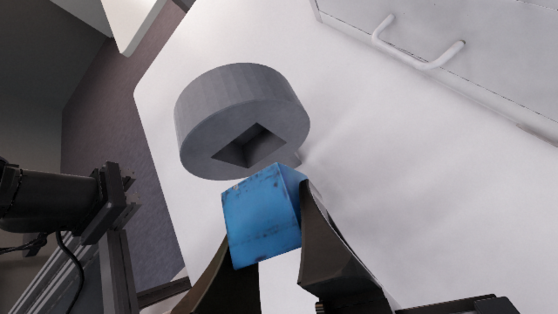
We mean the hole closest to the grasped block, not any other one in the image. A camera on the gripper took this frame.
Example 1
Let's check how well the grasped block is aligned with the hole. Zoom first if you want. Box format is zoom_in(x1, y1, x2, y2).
zoom_in(100, 50, 340, 290)
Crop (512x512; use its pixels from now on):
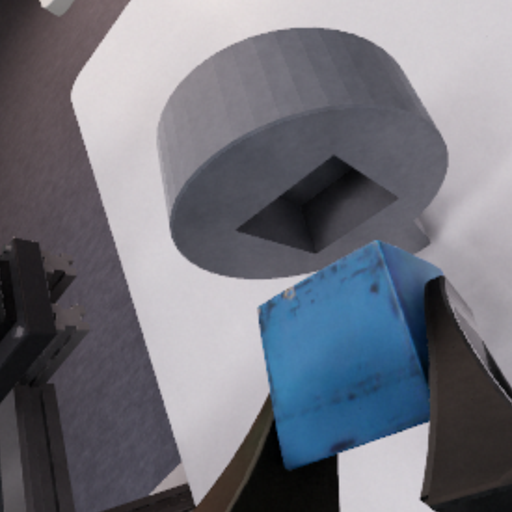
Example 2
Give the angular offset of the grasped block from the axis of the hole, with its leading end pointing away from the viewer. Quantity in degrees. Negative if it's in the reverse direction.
0
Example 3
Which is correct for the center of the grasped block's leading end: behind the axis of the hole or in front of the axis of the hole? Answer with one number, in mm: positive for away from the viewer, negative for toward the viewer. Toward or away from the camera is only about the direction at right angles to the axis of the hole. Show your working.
Leading end at [355, 284], hole at [323, 213]
Gap along the axis ≈ 40.0 mm
Pushed straight in, it lands at [322, 197]
Its miss has a component of 15.0 px toward the viewer
Scale that way ≈ 1.28 px/mm
Offset = 15.0 / 1.28 = 11.7 mm
Answer: -11.7
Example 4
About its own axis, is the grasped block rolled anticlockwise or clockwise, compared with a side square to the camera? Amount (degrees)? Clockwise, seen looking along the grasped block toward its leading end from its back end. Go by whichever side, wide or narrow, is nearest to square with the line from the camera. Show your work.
Across its leading end, its midline runs from [303, 312] to [414, 254]
Square to the camera, that would run from [287, 305] to [421, 264]
So it's rolled about 29° anticlockwise
Answer: anticlockwise, 29°
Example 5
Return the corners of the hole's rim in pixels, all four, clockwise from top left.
[234, 230], [333, 154], [399, 198], [316, 254]
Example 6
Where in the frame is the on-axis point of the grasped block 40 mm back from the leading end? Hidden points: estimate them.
[389, 399]
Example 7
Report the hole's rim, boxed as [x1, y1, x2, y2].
[234, 154, 399, 254]
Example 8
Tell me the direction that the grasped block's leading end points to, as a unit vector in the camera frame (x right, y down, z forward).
[-0.30, -0.85, 0.44]
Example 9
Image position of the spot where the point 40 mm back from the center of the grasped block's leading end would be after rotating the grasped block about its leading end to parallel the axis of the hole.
[397, 396]
